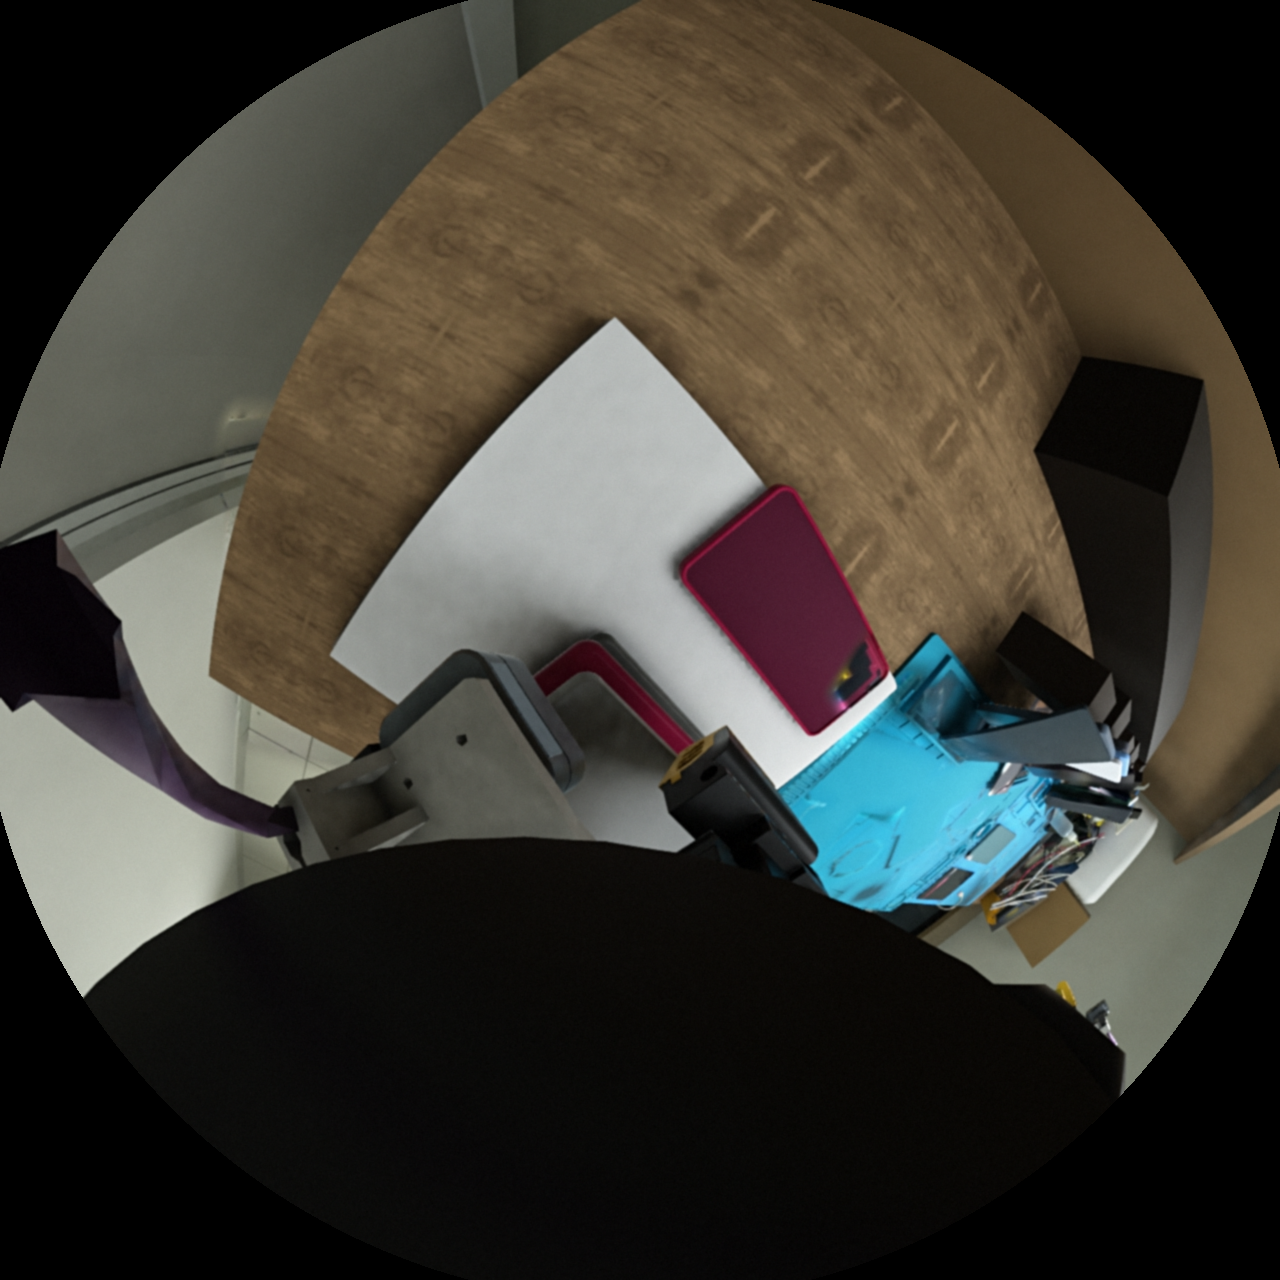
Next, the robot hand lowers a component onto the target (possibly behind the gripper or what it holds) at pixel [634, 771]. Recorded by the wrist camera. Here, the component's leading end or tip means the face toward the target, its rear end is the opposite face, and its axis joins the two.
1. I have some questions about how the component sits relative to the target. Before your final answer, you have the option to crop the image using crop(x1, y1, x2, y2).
crop(280, 400, 870, 990)
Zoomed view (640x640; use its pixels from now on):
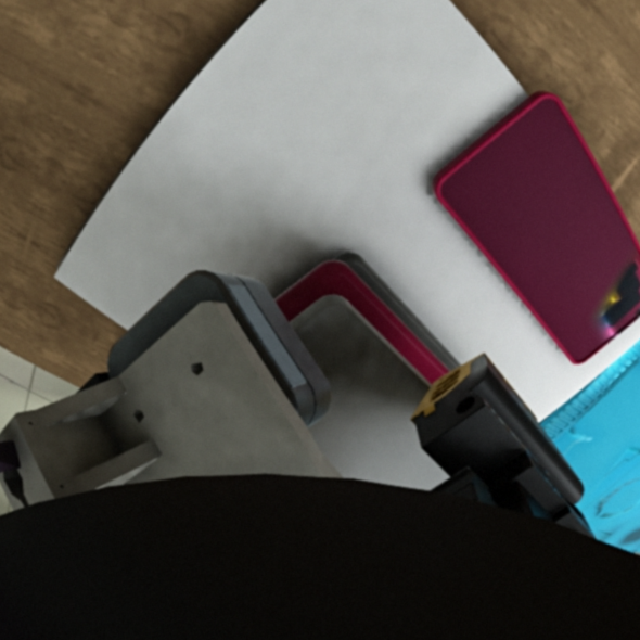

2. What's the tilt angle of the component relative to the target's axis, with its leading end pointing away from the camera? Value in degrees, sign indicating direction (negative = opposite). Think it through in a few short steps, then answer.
Leading end at (375, 436)
10 mm back along its center line: (381, 453)
If it were straight, that would be at (378, 454)
The difference has a component of 0.1 px towards the camera
At about 1.48 px/mm, that's 0.1 / 1.48 = 0.1 mm
Its rear end leans asin(0.1 / 10) = 1° that way, so its leading end points away from the camera
Answer: 1

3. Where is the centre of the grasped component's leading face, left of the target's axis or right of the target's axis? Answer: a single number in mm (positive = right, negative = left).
-7.7

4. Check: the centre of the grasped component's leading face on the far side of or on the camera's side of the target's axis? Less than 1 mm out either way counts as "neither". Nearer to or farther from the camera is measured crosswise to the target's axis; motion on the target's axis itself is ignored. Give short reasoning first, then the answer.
Leading end at (375, 436), target at (384, 402)
Gap along the axis ≈ 34.8 mm
Pushed straight on, it lands at (363, 382)
Its miss has a component of 24.4 px towards the camera
Scale that way ≈ 1.45 px/mm
Offset = 24.4 / 1.45 = 16.8 mm
Answer: Camera's side

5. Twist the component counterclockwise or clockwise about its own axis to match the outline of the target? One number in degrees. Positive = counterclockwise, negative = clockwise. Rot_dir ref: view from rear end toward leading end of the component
1

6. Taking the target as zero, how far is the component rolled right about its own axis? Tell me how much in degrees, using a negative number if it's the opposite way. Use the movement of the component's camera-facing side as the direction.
1

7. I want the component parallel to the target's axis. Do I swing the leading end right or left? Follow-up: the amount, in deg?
Right, 5 deg

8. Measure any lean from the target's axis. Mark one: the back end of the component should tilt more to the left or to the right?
left

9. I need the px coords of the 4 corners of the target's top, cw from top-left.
(223, 351), (339, 262), (508, 434), (414, 489)

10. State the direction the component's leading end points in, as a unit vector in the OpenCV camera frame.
[-0.26, -0.45, 0.85]

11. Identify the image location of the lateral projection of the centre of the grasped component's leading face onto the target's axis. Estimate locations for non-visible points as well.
(397, 455)
